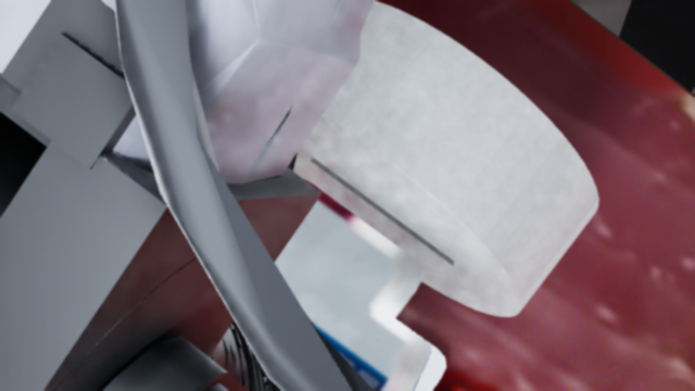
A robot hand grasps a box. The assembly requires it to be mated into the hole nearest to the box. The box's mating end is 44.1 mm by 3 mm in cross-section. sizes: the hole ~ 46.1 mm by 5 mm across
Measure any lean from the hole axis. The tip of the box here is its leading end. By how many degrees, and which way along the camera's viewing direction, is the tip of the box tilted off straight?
6° toward the camera

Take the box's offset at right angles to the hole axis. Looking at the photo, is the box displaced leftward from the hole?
Yes

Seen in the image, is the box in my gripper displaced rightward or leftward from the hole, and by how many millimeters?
Leftward, 2.6 mm

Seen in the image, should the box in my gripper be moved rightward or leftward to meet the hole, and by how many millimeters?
Rightward, 2.6 mm
